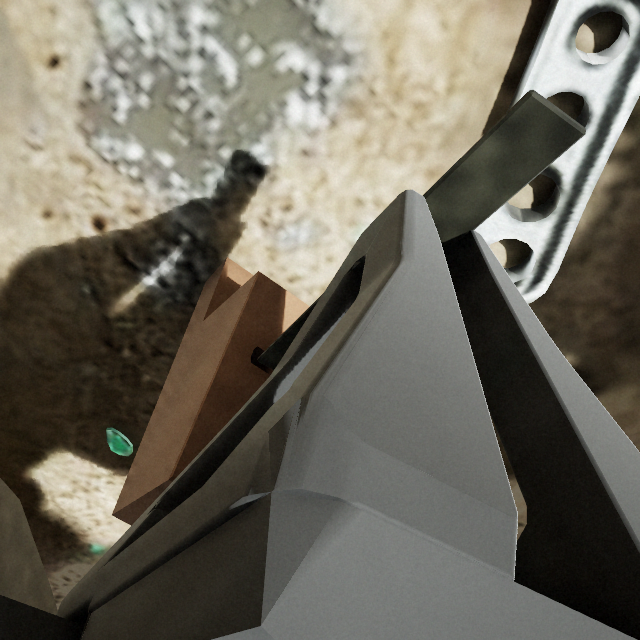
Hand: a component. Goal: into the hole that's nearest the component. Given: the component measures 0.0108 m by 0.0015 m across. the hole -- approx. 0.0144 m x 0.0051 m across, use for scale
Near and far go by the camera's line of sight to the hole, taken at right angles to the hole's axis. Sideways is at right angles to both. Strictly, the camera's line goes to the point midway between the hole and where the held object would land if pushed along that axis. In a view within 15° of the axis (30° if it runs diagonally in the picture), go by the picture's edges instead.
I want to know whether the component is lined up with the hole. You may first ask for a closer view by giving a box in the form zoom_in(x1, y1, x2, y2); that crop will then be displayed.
zoom_in(210, 310, 350, 450)
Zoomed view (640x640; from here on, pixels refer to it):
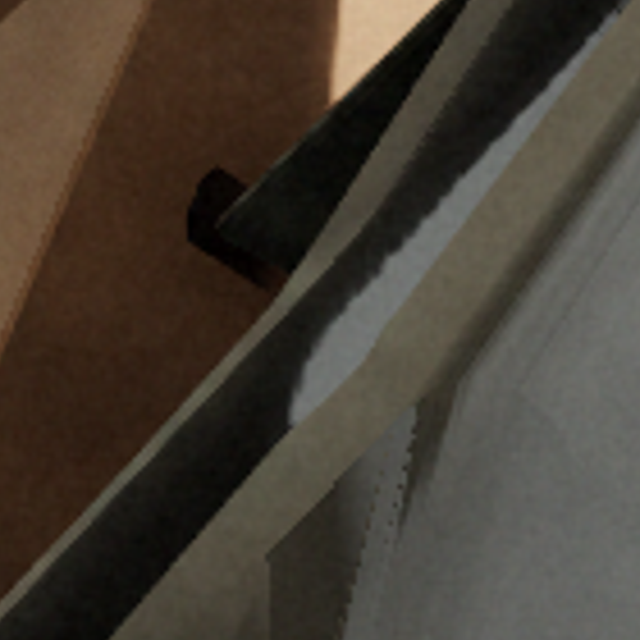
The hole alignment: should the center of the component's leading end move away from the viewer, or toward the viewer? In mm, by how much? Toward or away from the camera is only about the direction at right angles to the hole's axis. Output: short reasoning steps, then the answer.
Leading end at (308, 275), hole at (305, 269)
Gap along the axis ≈ 6.8 mm
Pushed straight in, it lands at (237, 325)
Its miss has a component of 88.1 px toward the viewer
Scale that way ≈ 15.04 px/mm
Offset = 88.1 / 15.04 = 5.9 mm
Final answer: 5.9 mm away
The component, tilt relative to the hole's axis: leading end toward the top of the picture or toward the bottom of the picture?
Down
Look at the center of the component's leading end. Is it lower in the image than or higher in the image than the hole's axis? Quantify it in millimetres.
0.3 mm lower
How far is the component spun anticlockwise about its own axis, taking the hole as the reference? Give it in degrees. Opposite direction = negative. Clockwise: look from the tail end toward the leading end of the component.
2
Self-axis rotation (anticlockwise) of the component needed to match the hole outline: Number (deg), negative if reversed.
-2
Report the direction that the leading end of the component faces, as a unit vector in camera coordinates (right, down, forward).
[-0.51, 0.48, 0.71]
